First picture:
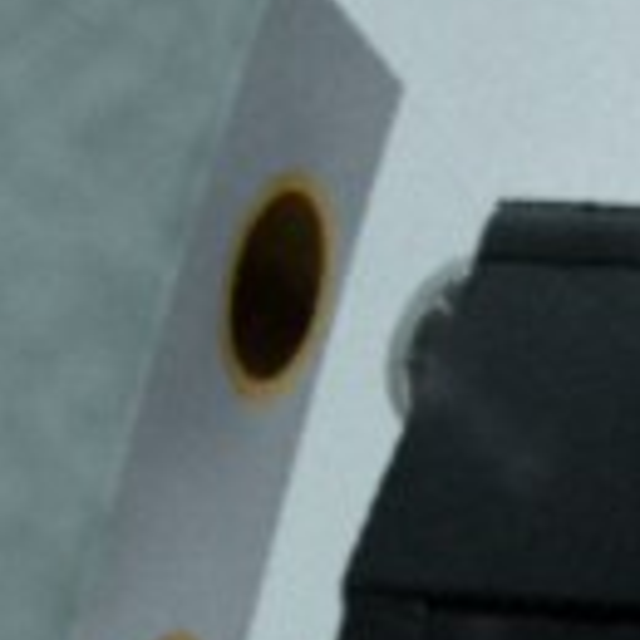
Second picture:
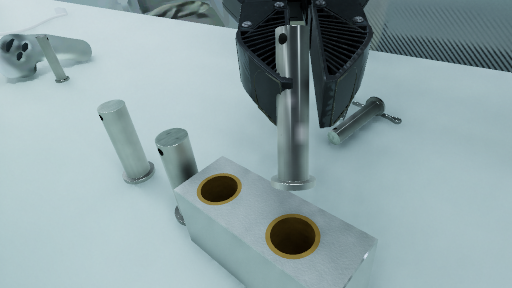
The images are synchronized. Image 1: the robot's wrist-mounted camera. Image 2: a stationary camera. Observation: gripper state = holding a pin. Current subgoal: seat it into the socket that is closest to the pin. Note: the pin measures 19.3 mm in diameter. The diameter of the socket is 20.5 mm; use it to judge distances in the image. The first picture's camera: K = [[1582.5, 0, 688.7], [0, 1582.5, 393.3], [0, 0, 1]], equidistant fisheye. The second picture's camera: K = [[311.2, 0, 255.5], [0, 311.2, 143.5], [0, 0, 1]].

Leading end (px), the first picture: [463, 347]
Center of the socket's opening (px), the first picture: [279, 286]
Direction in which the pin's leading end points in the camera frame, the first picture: [-0.73, -0.35, 0.59]
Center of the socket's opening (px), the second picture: [292, 234]
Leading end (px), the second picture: [293, 184]
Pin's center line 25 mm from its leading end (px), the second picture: [292, 125]
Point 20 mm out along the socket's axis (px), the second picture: [291, 204]
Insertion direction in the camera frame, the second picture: [0.10, 0.80, 0.59]
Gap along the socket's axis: 24.3 mm
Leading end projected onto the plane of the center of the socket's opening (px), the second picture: [294, 221]
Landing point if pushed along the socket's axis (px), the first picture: [244, 301]

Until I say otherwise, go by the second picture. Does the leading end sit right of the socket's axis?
Yes

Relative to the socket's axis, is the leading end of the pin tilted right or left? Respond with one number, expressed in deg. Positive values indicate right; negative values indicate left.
-2

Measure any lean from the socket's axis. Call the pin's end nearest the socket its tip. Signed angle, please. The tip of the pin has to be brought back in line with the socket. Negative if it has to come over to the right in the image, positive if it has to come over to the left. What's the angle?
-2°

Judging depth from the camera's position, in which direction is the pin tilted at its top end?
Away from the camera's position

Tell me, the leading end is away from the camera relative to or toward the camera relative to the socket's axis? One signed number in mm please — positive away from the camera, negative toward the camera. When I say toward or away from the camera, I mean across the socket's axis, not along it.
7.4

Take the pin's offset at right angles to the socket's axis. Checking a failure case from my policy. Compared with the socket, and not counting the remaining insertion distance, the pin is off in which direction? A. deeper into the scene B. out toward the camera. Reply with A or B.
A
